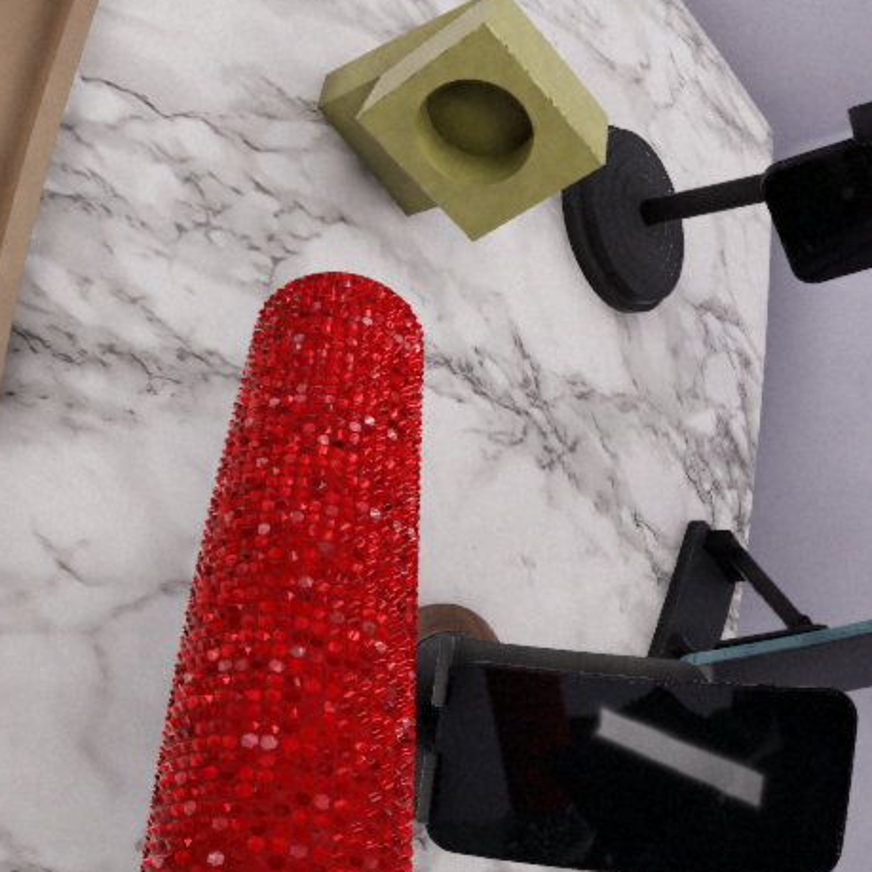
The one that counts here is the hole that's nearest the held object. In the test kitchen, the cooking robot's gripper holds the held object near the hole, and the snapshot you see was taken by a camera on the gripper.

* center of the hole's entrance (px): (473, 134)
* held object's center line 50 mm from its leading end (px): (316, 504)
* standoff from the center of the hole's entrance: 112.2 mm
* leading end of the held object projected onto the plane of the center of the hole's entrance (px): (435, 112)
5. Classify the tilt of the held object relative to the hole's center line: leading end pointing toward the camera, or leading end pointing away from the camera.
away
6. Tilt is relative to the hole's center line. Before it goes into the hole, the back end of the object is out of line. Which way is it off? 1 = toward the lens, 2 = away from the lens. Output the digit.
1
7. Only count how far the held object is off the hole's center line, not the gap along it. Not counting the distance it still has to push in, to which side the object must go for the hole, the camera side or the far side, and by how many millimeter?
To the far side, 2.4 mm.
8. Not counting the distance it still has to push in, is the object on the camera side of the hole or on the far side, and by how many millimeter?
On the camera side, 2.4 mm.
